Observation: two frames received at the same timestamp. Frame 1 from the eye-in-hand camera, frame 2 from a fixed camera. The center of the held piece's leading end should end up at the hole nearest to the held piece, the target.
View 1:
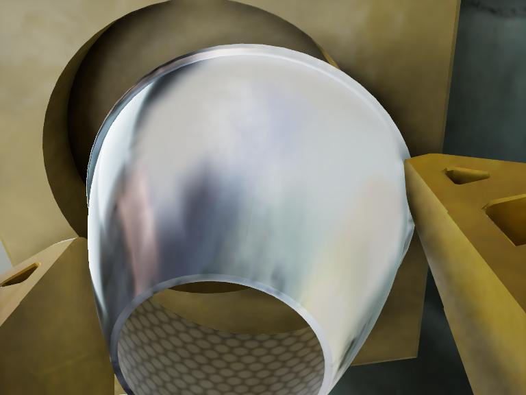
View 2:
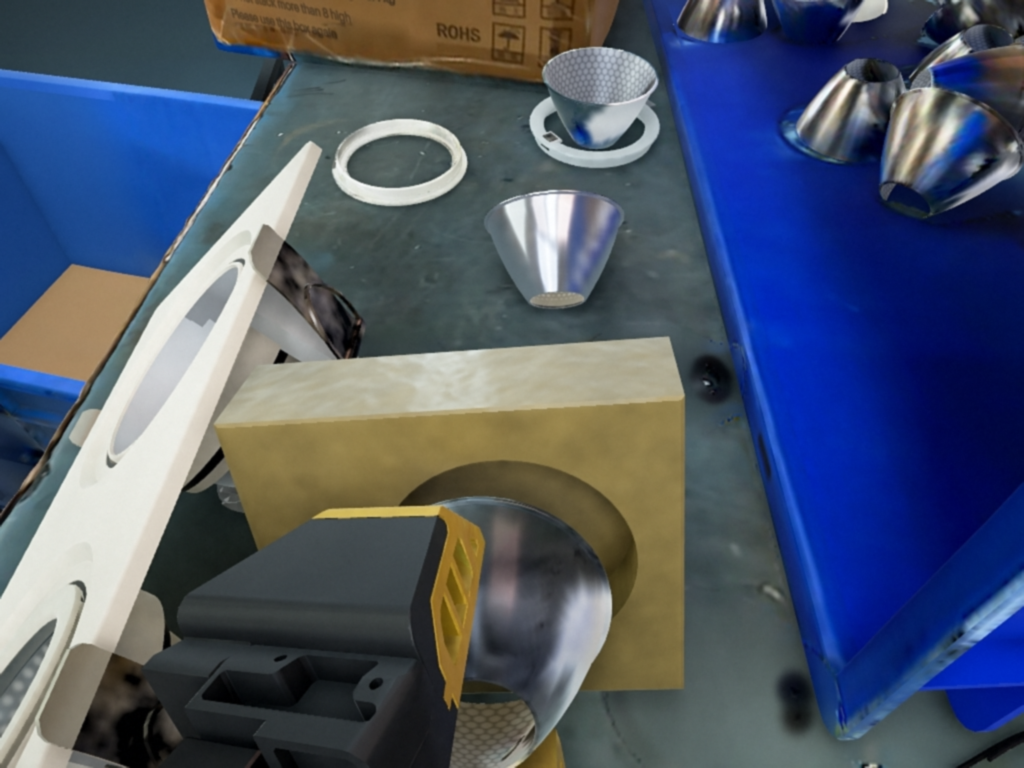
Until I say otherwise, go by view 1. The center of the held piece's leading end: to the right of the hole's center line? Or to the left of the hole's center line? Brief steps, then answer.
Leading end at (249, 215), hole at (209, 171)
Gap along the axis ≈ 9.3 mm
Pushed straight in, it lands at (247, 196)
Its miss has a component of 36.2 px right
Scale that way ≈ 4.06 px/mm
Offset = 36.2 / 4.06 = 8.9 mm
Final answer: Right
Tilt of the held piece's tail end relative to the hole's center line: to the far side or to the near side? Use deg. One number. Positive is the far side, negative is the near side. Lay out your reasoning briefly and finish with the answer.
If it were straight, the held piece would be seen about 31° from end-on
It's seen about 28° from end-on
Its tail end leans 31 - 28 = 3° to the near side, so its leading end points to the far side
Final answer: -3
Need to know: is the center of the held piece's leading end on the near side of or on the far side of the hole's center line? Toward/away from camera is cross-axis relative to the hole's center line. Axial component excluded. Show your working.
View 1: leading end at (249, 215), hole at (209, 171)
View 2: leading end at (483, 608), hole at (509, 564)
Let g be the gap along the axis, d the offset away from view 1's camera, and s the offset to the right in view 1
s ≈ 8.9 mm
In view 1 it looks 9.7 mm out along the axis: 0.42 g + 0.9 d - 0.09 s = 9.7
In view 2 it looks 13.3 mm out along the axis: 0.68 g + 0.06 d + 0.73 s = 13.3
Solving: g = 9.4 mm, d = 7.3 mm
Final answer: Far side
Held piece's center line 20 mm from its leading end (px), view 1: (239, 263)
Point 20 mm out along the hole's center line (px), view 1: (207, 213)
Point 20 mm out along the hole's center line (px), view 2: (504, 615)
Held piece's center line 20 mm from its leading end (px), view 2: (479, 655)
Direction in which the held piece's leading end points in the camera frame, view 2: [0.01, -0.36, 0.93]
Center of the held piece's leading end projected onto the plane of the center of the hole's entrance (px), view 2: (486, 585)
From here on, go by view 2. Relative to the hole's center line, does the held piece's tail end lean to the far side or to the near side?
Near side
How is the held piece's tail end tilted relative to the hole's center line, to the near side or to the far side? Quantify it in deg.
Near side, 9°
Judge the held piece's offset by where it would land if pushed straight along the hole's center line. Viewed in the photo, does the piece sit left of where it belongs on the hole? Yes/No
Yes
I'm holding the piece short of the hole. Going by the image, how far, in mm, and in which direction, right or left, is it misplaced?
6.3 mm, left
